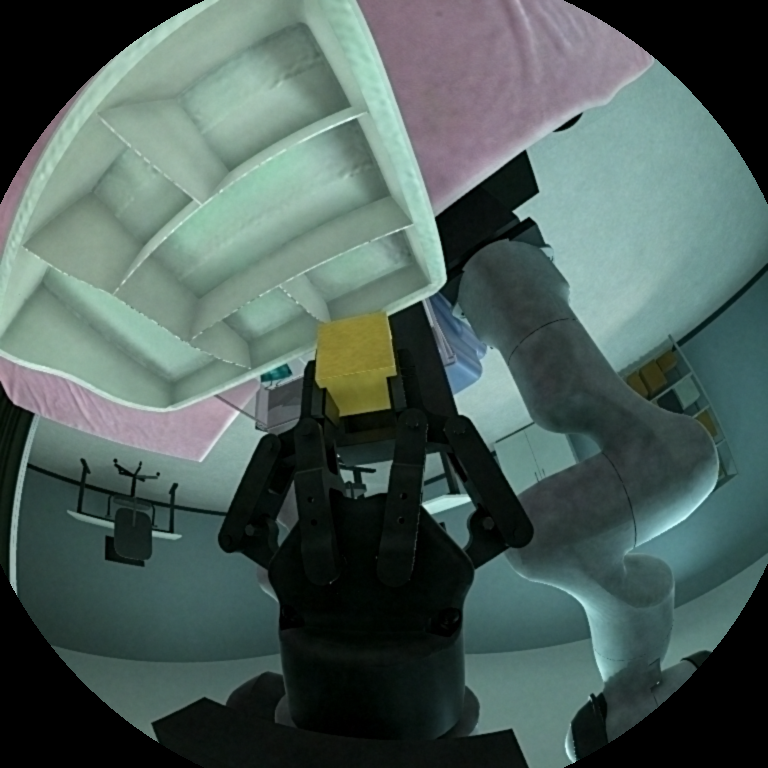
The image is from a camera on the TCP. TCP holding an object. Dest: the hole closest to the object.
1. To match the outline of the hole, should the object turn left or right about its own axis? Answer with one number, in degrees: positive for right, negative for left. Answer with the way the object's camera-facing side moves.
2.3
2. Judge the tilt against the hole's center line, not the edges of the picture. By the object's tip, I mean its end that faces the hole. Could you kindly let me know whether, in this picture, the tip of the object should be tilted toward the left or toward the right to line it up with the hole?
The tip should be tilted toward the left.
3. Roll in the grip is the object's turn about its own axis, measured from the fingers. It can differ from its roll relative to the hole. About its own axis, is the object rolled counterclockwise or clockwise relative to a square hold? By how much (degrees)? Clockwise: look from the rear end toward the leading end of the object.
Counterclockwise, 3.6 degrees
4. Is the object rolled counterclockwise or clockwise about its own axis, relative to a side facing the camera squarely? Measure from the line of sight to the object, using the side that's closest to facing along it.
Clockwise
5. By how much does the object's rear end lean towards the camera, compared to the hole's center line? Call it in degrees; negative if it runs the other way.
-1.6
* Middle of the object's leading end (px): (367, 384)
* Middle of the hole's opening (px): (372, 401)
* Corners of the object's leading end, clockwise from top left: (337, 365), (395, 354), (403, 406), (337, 417)
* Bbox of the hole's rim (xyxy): [341, 373, 407, 433]
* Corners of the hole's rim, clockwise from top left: (341, 381), (397, 373), (407, 424), (345, 433)
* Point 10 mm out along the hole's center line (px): (370, 393)
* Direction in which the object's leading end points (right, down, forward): [0.15, 0.54, 0.83]
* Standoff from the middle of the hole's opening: 20.0 mm
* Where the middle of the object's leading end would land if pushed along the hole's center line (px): (371, 401)
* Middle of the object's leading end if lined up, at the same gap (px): (368, 384)
